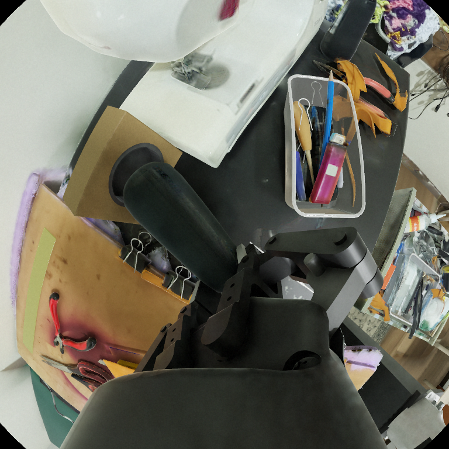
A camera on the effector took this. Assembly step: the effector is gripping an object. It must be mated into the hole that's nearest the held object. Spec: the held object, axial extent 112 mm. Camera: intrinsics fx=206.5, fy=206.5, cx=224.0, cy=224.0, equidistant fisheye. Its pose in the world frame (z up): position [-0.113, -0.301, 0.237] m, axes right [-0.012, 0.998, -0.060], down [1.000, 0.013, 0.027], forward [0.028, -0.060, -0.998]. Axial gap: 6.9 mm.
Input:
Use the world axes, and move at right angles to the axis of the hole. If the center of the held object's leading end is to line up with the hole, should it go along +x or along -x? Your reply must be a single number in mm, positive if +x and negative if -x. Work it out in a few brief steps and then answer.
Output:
Move toward the bottom of the picture ≈ -0.4 mm, along [0.84, -0.54, 0.10]
Move to the far side ≈ 0.1 mm, along [0.23, 0.19, -0.95]
x: -0.4 × 0.84 + 0.1 × 0.23 = -0.3 mm
Answer: -0.3
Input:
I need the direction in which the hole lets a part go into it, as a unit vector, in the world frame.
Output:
[-0.50, -0.82, -0.28]
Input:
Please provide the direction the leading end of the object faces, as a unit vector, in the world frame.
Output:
[-0.71, -0.70, -0.03]
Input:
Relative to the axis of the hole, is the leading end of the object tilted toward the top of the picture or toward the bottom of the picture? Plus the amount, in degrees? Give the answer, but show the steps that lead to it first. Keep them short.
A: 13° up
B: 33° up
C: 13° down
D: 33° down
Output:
Leading end at (142, 179)
50 mm back along its center line: (180, 222)
If it were straight, that would be at (183, 207)
The difference has a component of 14.8 px toward the bottom of the picture
At about 1.34 px/mm, that's 14.8 / 1.34 = 11.0 mm
Its back end leans asin(11.0 / 50) = 13° that way, so its leading end points toward the top of the picture
Answer: A
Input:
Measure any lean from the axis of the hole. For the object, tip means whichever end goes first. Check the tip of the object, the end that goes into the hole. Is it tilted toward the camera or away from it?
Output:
Toward the camera
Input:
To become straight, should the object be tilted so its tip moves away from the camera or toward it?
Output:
It should be tilted so its tip moves away from the camera.
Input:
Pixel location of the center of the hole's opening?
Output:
(138, 176)
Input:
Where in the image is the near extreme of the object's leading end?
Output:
(130, 173)
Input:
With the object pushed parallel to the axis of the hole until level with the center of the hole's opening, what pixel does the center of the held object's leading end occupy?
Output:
(137, 176)
